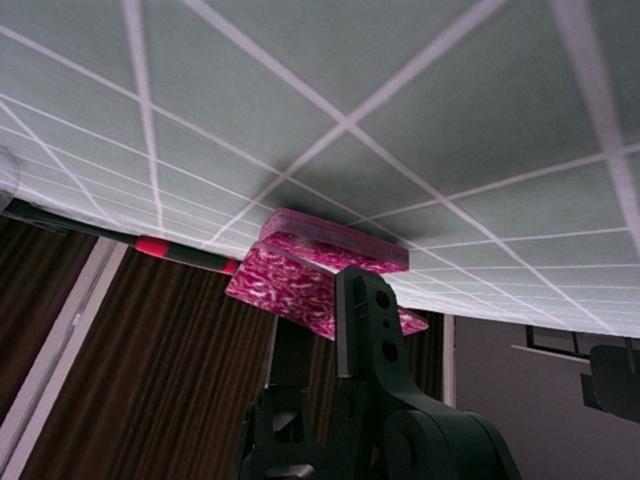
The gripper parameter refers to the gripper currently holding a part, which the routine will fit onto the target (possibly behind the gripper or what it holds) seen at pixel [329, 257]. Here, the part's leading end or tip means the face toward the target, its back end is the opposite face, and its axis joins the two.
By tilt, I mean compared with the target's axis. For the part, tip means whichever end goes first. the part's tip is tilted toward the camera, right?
no

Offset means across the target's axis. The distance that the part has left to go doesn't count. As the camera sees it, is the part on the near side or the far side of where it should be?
the near side

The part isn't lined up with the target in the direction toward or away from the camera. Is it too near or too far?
Too near

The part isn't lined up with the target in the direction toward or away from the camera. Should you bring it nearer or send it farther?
Farther
